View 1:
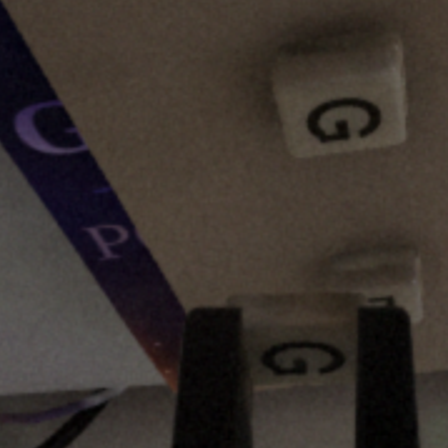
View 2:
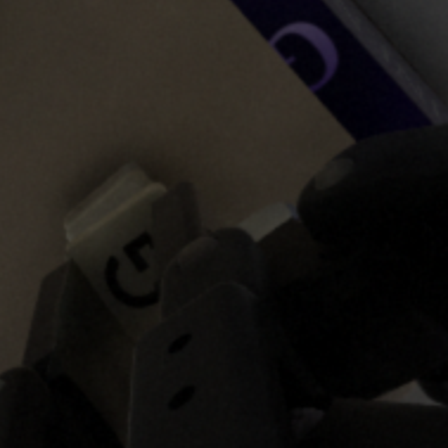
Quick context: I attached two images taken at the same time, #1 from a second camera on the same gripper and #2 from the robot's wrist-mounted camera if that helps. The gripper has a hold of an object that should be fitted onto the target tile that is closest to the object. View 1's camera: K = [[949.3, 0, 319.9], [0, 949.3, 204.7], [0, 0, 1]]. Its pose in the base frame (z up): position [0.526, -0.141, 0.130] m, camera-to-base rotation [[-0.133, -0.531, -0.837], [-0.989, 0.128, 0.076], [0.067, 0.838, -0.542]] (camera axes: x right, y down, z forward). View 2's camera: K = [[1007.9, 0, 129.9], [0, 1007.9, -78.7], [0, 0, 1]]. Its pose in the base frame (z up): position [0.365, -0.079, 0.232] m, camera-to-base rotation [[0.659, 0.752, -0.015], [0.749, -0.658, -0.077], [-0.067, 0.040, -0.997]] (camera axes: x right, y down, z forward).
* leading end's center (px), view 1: [300, 325]
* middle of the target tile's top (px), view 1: [342, 118]
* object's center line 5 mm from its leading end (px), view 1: [299, 357]
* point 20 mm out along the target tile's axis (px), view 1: [353, 227]
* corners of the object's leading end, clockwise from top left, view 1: [224, 293], [368, 290], [367, 354], [239, 356]
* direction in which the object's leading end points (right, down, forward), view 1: [0.00, -0.82, 0.57]
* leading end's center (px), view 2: [144, 259]
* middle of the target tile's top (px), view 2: [131, 241]
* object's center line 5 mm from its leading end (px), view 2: [145, 271]
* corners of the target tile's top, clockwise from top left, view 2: [61, 235], [135, 171], [201, 247], [126, 310]
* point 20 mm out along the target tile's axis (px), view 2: [123, 281]
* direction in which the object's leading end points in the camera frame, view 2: [0.00, -0.03, 1.00]
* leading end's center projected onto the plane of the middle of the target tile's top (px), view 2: [153, 196]
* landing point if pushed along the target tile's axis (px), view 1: [288, 140]
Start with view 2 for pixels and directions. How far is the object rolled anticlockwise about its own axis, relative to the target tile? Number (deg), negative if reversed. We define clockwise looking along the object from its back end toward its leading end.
-5.6
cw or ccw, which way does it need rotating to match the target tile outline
ccw
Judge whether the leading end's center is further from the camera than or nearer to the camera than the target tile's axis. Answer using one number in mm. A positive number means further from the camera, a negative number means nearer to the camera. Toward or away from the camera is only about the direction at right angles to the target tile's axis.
-9.5
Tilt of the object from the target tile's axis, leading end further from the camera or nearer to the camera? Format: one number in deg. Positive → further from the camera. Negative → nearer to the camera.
1.3
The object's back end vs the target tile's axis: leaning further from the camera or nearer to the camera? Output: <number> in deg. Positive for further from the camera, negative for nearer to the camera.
-1.3
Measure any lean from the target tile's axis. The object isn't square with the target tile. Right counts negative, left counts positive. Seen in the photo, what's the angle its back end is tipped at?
-4.0°
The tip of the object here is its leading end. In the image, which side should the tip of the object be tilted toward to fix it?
Right
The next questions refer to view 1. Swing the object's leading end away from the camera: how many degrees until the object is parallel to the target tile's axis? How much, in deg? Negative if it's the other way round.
-1.9
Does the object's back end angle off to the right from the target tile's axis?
no
